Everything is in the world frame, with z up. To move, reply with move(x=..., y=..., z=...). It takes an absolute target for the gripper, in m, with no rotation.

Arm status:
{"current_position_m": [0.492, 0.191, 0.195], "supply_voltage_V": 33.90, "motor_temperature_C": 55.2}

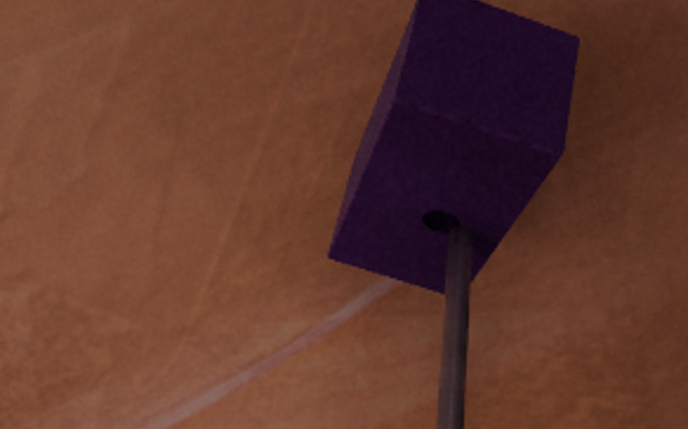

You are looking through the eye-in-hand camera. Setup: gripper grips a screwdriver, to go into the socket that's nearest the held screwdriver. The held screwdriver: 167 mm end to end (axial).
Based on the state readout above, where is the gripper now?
[0.492, 0.191, 0.195]
